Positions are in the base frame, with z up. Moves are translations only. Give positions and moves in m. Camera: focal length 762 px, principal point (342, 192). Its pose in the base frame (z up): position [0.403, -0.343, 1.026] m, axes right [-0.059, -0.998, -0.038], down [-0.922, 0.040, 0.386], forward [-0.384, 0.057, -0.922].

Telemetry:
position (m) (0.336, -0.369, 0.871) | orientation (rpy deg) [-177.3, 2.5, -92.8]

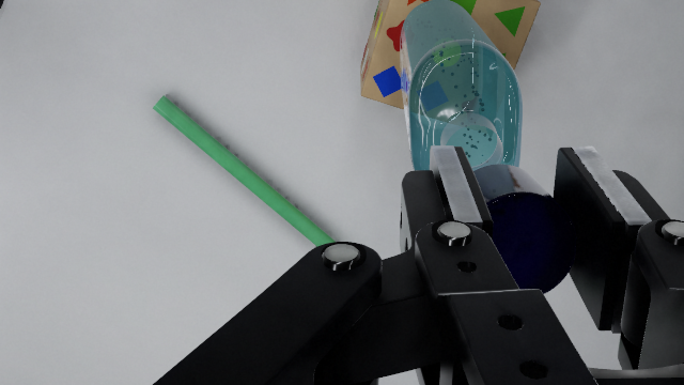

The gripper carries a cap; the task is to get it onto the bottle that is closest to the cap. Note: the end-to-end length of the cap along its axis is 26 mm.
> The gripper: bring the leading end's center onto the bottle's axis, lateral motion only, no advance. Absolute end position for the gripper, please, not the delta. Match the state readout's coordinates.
(0.342, -0.367, 0.871)
